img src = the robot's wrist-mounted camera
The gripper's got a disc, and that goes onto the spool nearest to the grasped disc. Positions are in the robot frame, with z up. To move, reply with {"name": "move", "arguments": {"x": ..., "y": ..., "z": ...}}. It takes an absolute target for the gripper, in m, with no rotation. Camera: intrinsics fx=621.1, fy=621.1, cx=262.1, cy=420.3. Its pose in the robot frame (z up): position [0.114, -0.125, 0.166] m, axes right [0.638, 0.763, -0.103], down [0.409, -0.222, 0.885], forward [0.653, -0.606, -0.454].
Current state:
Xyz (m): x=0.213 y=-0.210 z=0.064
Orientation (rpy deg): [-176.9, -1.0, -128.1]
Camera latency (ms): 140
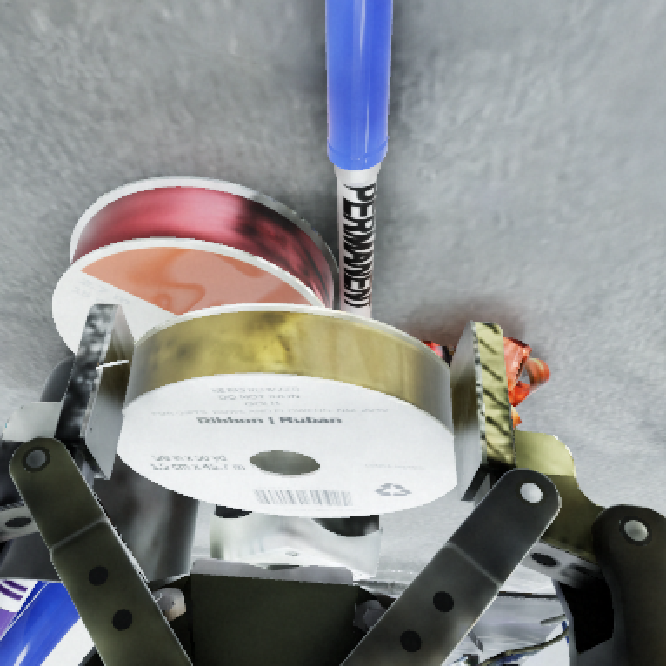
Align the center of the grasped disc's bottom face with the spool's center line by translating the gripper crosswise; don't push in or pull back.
{"name": "move", "arguments": {"x": 0.204, "y": -0.247, "z": 0.064}}
